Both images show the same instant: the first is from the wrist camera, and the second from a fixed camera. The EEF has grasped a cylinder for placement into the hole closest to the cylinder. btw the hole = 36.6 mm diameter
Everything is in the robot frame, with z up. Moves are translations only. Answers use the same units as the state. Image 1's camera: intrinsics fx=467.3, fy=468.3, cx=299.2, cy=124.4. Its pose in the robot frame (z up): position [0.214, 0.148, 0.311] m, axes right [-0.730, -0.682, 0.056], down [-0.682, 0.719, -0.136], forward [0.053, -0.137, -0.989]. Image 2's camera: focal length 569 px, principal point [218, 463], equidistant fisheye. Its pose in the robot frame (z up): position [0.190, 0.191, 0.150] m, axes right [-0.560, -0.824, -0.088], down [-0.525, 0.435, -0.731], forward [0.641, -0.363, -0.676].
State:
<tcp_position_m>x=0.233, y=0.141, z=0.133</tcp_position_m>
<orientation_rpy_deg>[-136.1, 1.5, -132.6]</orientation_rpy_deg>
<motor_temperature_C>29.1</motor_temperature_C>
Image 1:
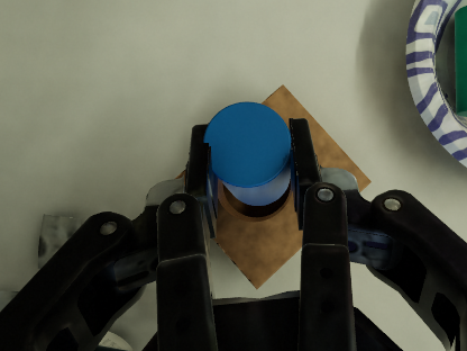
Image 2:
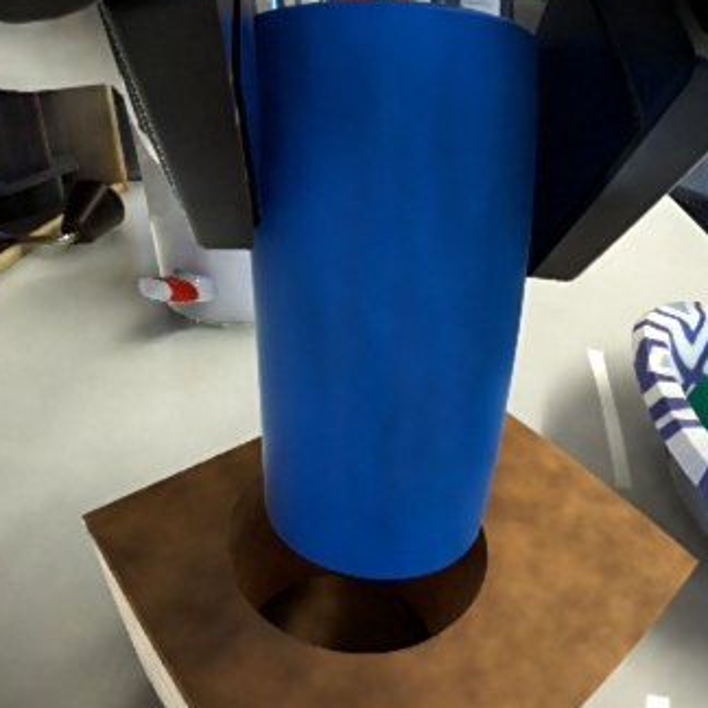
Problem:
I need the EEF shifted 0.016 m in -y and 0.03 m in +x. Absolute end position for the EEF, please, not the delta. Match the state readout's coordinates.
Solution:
x=0.263, y=0.125, z=0.133
